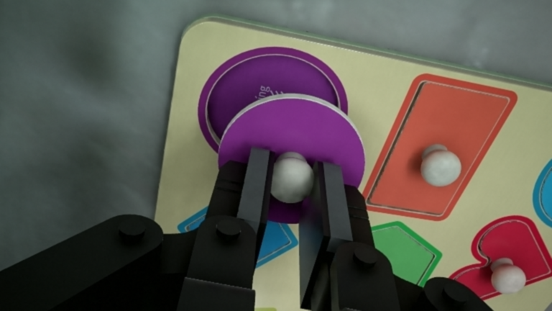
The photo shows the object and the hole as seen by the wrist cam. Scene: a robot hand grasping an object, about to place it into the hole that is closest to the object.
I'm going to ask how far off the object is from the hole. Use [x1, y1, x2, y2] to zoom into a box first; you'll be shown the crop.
[110, 0, 380, 270]
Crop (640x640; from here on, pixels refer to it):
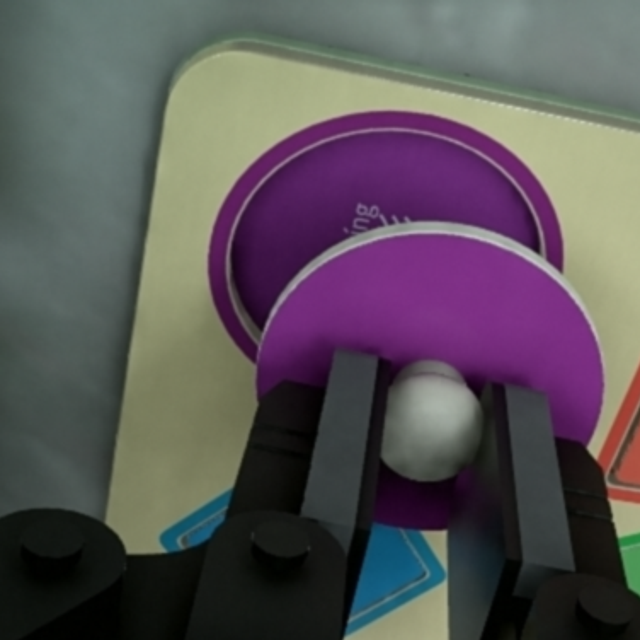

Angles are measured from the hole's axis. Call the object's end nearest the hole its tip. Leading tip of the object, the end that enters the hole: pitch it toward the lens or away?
Toward the lens

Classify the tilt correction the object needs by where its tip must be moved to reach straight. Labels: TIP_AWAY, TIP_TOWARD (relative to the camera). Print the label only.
TIP_TOWARD
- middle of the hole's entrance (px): [386, 273]
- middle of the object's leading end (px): [429, 378]
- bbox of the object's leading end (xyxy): [258, 221, 601, 515]
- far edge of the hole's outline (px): [397, 395]
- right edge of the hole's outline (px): [543, 260]
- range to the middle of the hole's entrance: 17.8 cm

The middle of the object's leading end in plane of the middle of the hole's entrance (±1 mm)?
no
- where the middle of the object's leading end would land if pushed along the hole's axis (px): [418, 270]
